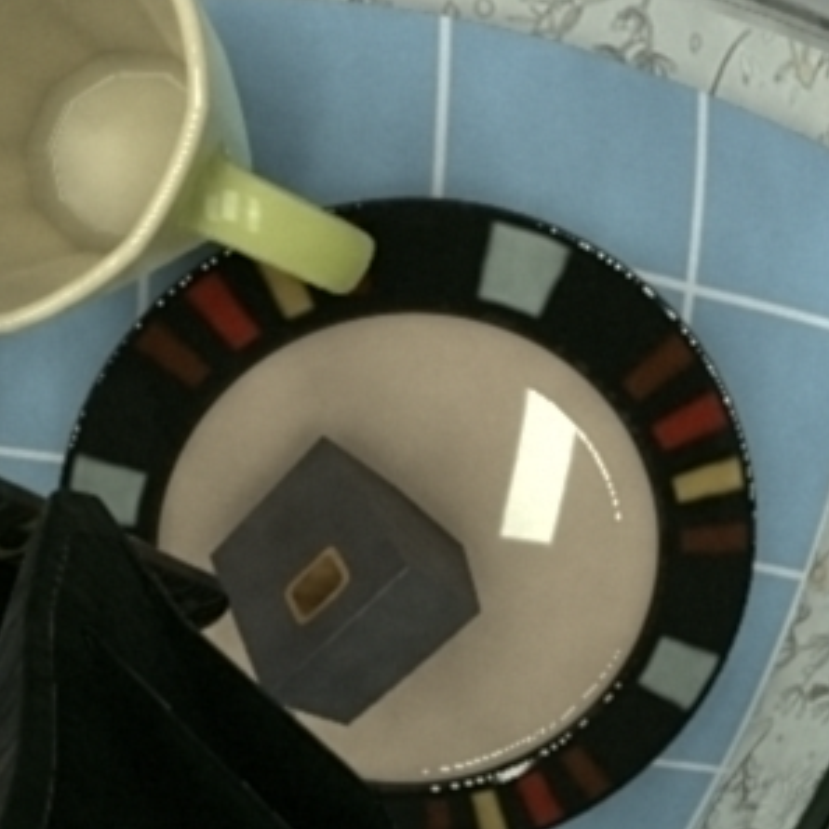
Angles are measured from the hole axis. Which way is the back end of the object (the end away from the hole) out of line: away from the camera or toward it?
Toward it

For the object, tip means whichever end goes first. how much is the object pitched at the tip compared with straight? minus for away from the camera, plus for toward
-12°

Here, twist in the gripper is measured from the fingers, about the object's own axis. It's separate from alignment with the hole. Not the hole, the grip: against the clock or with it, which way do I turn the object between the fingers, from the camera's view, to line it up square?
with

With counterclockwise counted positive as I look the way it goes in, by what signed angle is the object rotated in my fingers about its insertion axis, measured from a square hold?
8°

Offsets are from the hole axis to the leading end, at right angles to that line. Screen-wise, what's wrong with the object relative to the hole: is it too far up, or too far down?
It's too far down on the screen.

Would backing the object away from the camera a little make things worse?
Yes

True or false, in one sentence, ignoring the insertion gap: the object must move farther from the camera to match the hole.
False, it must not move farther from the camera.

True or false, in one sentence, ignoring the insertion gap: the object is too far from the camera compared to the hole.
True, it is too far from the camera.
